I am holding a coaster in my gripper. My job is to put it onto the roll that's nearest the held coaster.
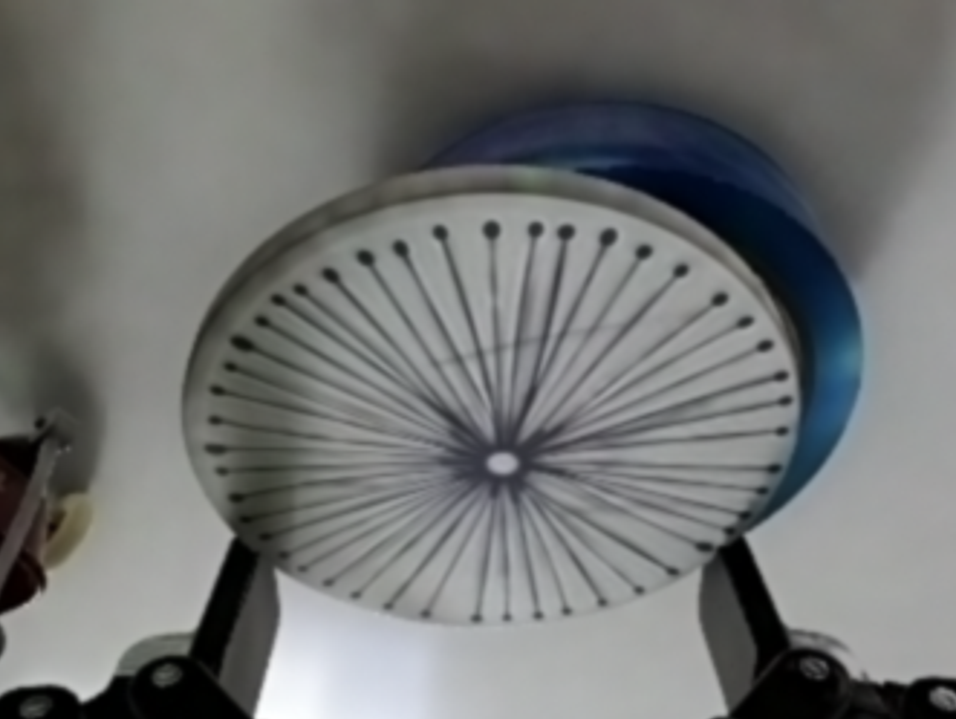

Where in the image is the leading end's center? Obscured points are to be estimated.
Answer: (491, 425)

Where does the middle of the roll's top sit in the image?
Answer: (595, 407)

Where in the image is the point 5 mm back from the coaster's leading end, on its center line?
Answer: (491, 445)

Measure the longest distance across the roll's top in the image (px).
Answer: 534 px

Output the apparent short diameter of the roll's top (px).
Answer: 408 px

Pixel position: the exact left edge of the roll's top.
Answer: (336, 431)

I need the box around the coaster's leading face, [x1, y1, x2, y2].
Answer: [189, 160, 789, 599]

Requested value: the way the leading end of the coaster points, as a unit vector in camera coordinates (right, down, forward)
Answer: [-0.02, -0.72, 0.69]

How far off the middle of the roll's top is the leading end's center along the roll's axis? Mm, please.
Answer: 10.3 mm

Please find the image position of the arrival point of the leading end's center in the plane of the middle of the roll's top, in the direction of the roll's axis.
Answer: (490, 388)

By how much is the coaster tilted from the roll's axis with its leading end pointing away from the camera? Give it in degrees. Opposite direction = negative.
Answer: -4

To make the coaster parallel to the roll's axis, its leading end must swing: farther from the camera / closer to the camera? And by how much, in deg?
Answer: Farther, 4°

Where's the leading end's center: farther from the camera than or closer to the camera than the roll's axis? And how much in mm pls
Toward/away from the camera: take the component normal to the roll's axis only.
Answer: Closer, 6.9 mm

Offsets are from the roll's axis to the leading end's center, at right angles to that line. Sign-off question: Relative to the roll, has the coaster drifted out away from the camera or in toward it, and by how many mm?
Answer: In toward the camera, 6.9 mm

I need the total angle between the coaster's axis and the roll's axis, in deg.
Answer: 4°
